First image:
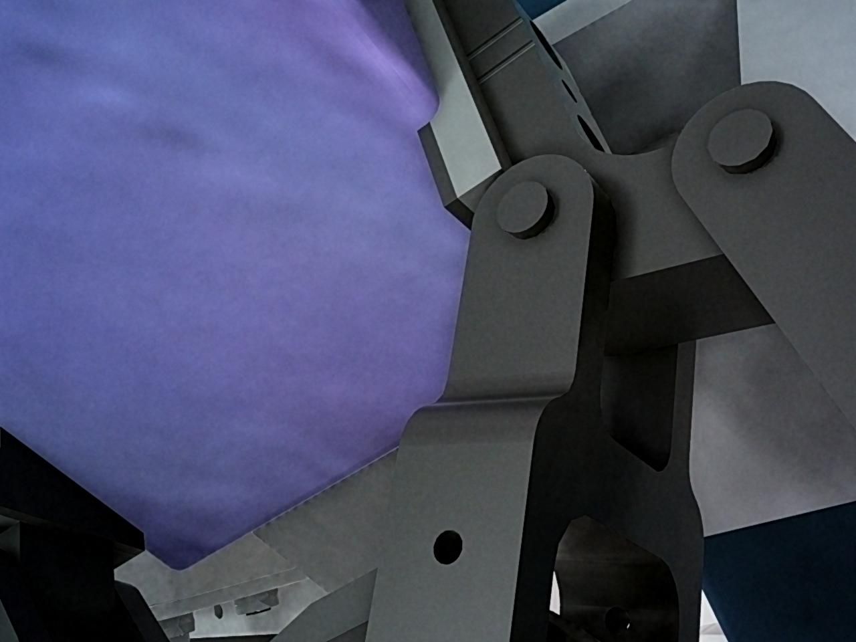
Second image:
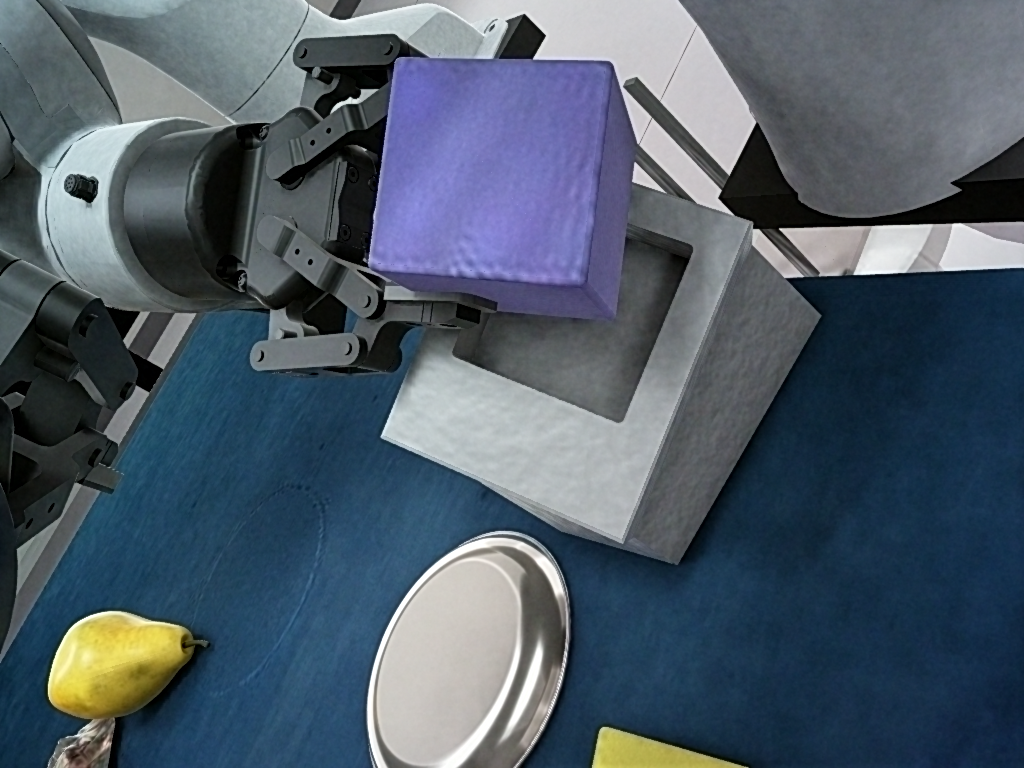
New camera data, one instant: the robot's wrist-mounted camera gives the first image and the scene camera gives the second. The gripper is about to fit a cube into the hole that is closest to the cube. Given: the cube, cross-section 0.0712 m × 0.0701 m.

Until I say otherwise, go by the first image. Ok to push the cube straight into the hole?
Not yet. Roll the cube 15° clockwise, as seen from its rear end. Shift the cube 32.5 mm to the right and 7.4 mm further from the camera. Then slide it straight in.
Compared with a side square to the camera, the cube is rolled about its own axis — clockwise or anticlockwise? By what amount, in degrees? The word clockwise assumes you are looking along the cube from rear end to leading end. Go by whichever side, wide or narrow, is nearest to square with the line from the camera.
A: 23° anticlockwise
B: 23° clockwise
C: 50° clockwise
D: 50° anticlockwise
B
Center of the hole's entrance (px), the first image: x=528, y=160
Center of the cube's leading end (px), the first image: x=379, y=307
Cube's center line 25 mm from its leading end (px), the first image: x=271, y=193
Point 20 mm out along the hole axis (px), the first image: x=453, y=64
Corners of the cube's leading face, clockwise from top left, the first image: x=239, y=294, x=542, y=88, x=615, y=329, x=175, y=582
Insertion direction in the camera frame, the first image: [0.60, 0.64, 0.48]
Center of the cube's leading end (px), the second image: x=535, y=224
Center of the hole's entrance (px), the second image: x=569, y=302
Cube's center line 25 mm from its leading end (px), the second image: x=521, y=207
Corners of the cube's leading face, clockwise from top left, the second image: x=458, y=131, x=637, y=139, x=616, y=321, x=437, y=306
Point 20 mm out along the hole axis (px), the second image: x=559, y=292
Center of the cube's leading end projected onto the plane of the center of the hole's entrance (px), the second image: x=536, y=224
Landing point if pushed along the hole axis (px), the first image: x=384, y=313
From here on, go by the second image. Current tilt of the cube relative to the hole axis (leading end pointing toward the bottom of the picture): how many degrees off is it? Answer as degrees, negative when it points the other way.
-1
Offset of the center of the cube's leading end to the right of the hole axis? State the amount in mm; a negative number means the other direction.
-12.9
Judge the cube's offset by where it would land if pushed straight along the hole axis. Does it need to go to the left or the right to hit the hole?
right
